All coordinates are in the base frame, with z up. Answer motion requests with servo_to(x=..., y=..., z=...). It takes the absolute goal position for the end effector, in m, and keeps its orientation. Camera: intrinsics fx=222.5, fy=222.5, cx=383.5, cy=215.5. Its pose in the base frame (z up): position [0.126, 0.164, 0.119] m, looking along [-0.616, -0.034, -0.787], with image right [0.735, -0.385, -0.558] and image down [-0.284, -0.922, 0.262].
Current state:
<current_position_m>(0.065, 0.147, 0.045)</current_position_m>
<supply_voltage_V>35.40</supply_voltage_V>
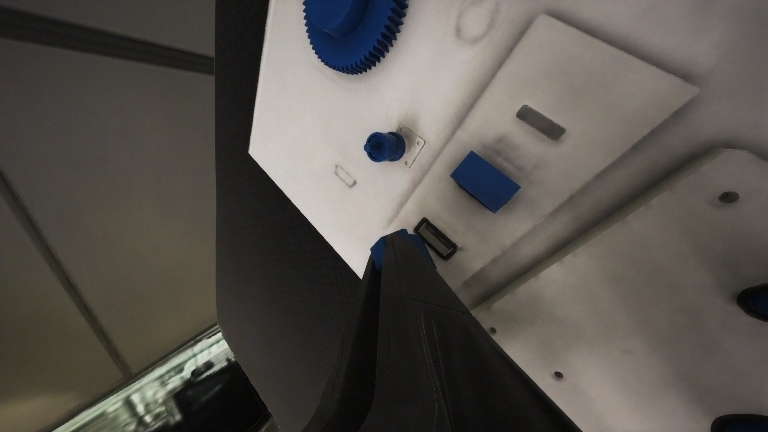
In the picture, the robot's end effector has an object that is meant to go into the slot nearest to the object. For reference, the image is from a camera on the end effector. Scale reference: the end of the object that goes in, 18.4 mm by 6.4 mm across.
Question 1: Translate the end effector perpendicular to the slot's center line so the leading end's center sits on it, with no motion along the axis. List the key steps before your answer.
Now at (0.065, 0.147, 0.045)
Move by (0.000, 0.002, 0.000)
x: 0.065 + 0.000 = 0.065
y: 0.147 + 0.002 = 0.149
z: 0.045 + 0.000 = 0.045
Final answer: servo_to(x=0.065, y=0.149, z=0.045)
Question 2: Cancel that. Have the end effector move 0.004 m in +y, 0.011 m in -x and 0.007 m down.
servo_to(x=0.054, y=0.151, z=0.038)
